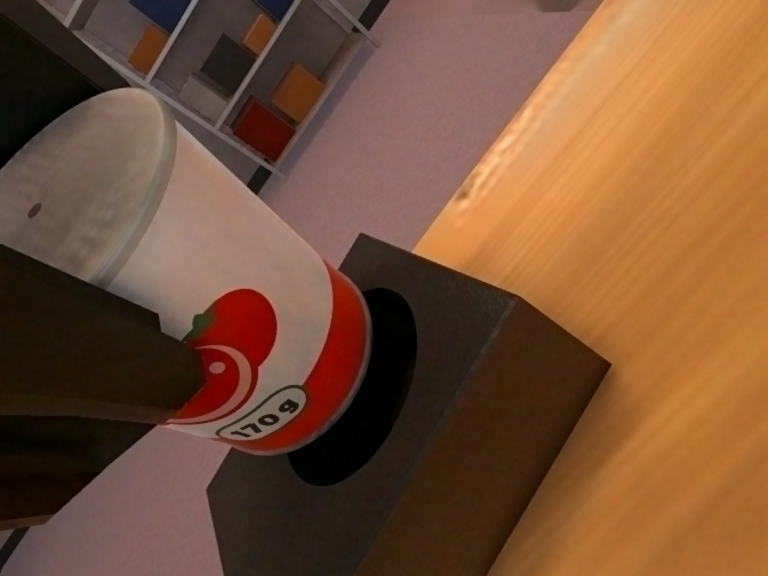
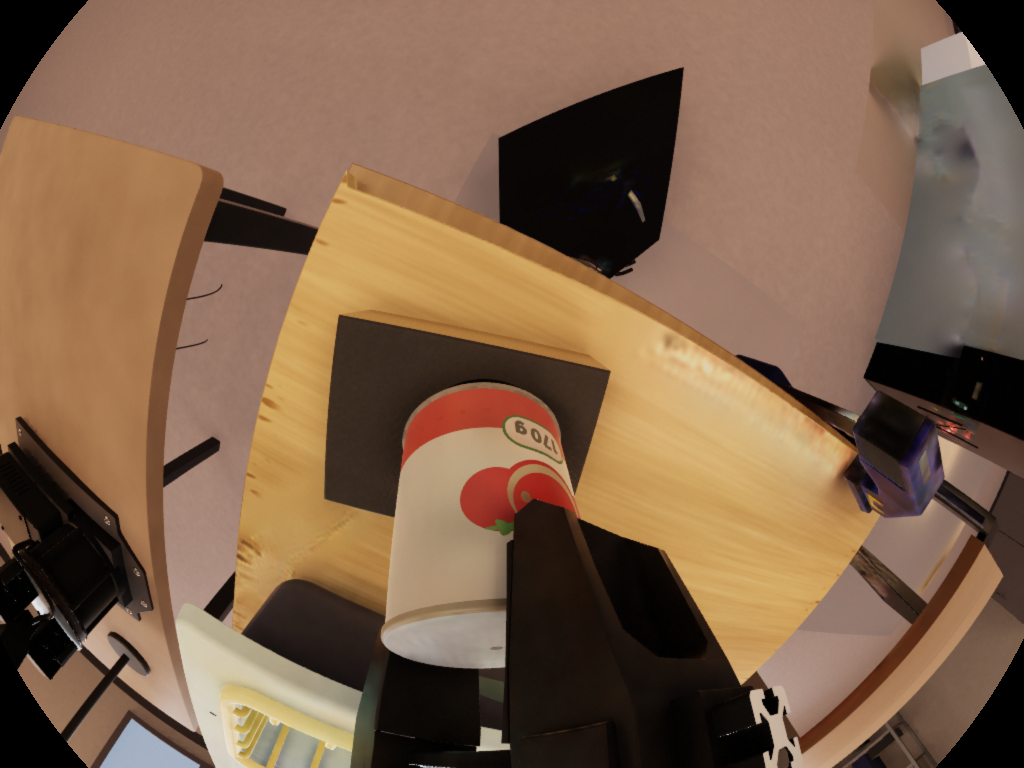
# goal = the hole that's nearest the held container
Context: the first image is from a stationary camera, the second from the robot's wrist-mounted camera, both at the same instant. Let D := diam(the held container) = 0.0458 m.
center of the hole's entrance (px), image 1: (343, 378)
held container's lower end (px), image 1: (285, 353)
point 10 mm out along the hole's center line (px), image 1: (309, 363)
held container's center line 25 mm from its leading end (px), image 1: (209, 310)
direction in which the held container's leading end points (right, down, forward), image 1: [0.42, 0.44, 0.79]
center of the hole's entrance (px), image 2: (484, 450)
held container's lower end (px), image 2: (481, 444)
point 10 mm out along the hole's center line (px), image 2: (483, 462)
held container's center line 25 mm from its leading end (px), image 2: (486, 516)
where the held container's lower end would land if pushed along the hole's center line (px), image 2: (483, 429)
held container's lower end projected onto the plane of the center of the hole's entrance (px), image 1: (329, 372)

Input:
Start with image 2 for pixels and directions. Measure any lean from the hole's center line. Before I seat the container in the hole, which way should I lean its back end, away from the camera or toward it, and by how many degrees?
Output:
Toward the camera, by 23 degrees.

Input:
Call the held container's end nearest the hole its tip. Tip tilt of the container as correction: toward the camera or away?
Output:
As correction, the tip should be tilted 23° away from the camera.

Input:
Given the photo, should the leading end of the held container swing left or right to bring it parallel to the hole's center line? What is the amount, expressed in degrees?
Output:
7° right

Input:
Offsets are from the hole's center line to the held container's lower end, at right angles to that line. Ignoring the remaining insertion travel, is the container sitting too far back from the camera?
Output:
No.

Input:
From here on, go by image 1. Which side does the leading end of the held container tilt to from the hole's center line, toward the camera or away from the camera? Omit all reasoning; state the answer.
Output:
away

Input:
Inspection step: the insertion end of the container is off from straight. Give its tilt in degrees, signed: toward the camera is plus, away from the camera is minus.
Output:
-24°
